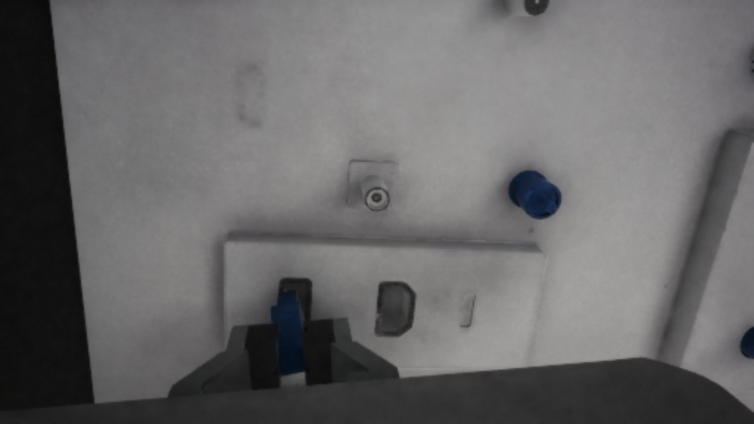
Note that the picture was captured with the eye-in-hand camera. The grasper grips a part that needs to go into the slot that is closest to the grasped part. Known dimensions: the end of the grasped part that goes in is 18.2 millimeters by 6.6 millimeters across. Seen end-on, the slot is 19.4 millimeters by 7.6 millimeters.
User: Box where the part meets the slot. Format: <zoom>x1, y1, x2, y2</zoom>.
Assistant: <zoom>220, 240, 370, 390</zoom>
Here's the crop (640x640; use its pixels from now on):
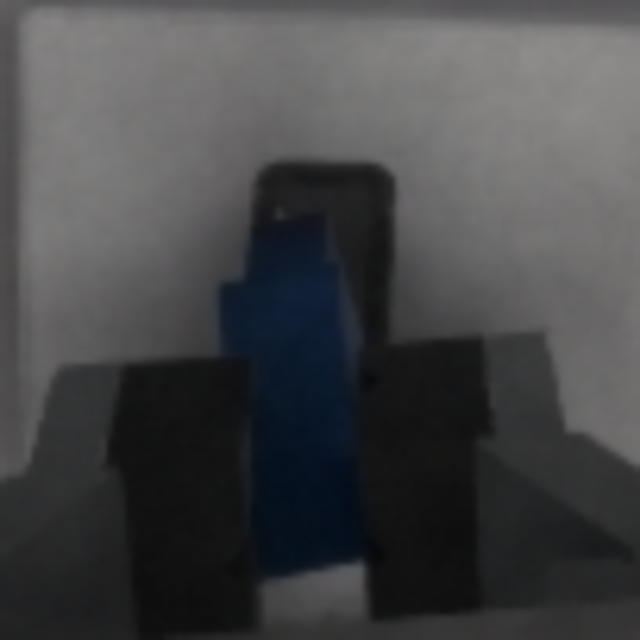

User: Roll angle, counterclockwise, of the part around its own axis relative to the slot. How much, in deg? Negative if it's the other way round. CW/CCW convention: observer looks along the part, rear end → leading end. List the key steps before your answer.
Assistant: Across its leading end, its midline runs from (275, 312) to (352, 295)
Matched to the slot, that would run from (274, 304) to (353, 304)
So it's rolled about 15° counterclockwise
=> +15

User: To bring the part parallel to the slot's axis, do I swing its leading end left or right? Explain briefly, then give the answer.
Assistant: Leading end at (313, 304)
20 mm back along its center line: (309, 459)
If it were straight, that would be at (303, 438)
The difference has a component of 8.0 px right
At about 13.32 px/mm, that's 8.0 / 13.32 = 0.6 mm
Its rear end leans asin(0.6 / 20) = 2° that way, so its leading end points left
=> right

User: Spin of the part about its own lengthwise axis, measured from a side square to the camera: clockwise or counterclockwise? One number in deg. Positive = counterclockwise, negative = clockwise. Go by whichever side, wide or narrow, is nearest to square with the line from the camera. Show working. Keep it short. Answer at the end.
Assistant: Across its leading end, its midline runs from (275, 312) to (352, 295)
Square to the camera, that would run from (274, 304) to (353, 304)
So it's rolled about 15° counterclockwise
=> +15

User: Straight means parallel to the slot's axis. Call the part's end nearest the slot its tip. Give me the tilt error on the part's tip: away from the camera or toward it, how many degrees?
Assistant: Toward the camera, 5°

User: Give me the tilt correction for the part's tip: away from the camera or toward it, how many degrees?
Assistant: Away from the camera, 5°

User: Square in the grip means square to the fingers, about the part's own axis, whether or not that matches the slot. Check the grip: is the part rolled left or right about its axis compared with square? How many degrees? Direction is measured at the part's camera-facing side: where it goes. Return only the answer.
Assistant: left, 10°
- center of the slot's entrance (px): (320, 288)
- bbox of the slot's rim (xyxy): [273, 185, 369, 387]
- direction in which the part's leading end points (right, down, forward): [-0.13, -0.42, 0.90]
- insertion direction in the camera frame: [-0.11, -0.33, 0.94]
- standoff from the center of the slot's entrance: 2.4 mm
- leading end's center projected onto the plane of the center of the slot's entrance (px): (314, 290)
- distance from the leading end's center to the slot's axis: 0.5 mm
